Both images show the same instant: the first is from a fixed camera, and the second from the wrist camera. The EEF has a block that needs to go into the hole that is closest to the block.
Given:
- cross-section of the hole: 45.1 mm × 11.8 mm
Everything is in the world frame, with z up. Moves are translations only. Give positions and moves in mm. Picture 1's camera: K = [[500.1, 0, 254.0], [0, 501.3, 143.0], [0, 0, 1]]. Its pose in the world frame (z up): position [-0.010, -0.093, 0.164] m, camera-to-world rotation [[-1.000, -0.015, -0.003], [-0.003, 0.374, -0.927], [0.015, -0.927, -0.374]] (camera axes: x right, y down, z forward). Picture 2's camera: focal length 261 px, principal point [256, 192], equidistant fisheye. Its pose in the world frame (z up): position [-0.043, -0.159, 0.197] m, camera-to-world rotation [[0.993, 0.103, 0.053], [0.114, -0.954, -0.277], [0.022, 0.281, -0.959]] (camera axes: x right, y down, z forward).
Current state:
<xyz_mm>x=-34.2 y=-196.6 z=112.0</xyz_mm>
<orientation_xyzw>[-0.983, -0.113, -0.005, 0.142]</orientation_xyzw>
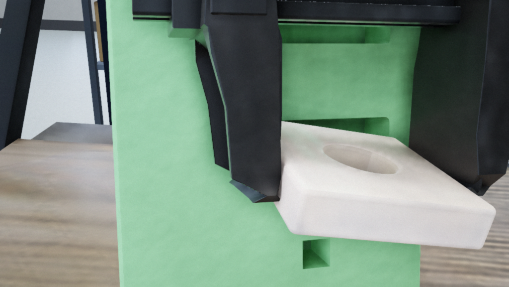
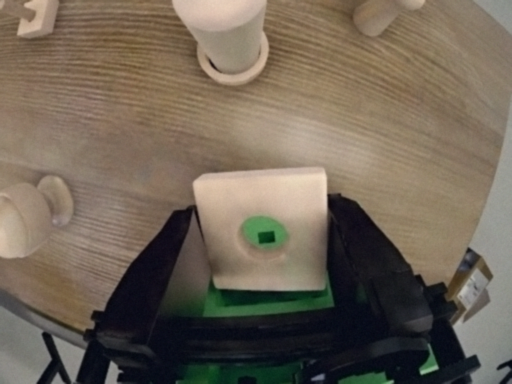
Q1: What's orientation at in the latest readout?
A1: [-0.983, -0.113, -0.005, 0.142]
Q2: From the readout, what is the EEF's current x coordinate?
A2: -34.2 mm
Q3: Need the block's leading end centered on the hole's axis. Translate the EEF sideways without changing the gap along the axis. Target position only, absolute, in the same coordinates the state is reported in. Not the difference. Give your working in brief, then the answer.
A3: Now at x=-34.2 y=-196.6 z=112.0
Move by x=0.0 y=-0.1 z=0.3
x: -34.2 + 0.0 = -34.2
y: -196.6 - 0.1 = -196.7
z: 112.0 + 0.3 = 112.3
Answer: x=-34.2 y=-196.7 z=112.3
